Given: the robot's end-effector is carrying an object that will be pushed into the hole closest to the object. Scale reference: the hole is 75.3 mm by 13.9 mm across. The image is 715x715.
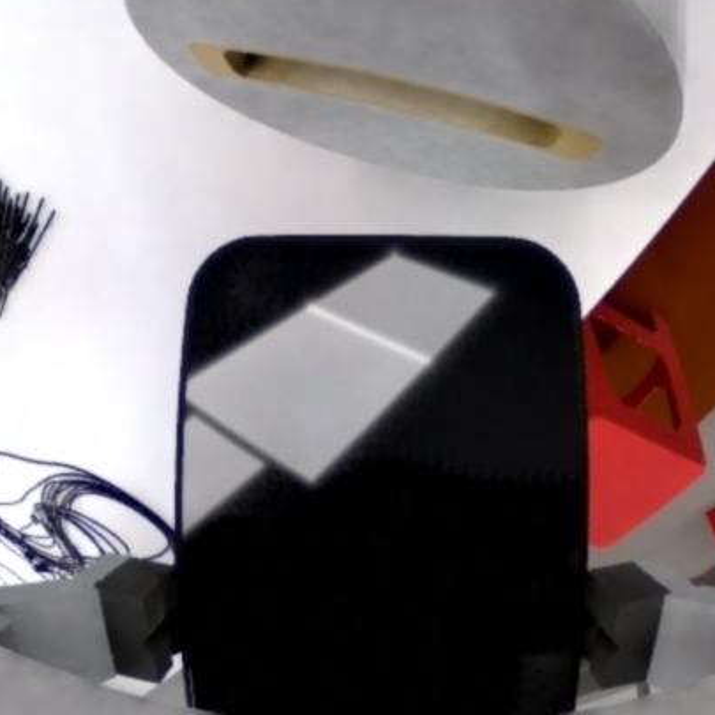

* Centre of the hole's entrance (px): [387, 92]
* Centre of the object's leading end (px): [383, 240]
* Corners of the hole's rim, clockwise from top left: [218, 48], [567, 129], [548, 150], [237, 76]
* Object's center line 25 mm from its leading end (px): [382, 375]
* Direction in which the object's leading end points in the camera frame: [0.01, -0.96, 0.28]
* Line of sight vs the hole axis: 66°
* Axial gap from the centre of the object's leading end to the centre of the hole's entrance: 31.8 mm
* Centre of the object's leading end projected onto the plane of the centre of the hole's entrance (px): [426, 89]
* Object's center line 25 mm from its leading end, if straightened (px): [347, 370]

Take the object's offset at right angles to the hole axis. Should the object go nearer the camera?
No

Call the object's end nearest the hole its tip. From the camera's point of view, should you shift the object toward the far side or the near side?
The far side

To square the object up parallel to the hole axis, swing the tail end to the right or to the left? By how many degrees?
13° left

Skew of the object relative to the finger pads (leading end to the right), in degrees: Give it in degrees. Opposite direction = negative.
0

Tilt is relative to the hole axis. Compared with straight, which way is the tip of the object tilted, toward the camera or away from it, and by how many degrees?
Away from the camera, 16°

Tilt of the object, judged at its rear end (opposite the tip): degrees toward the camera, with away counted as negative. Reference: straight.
16°
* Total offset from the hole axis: 10.4 mm
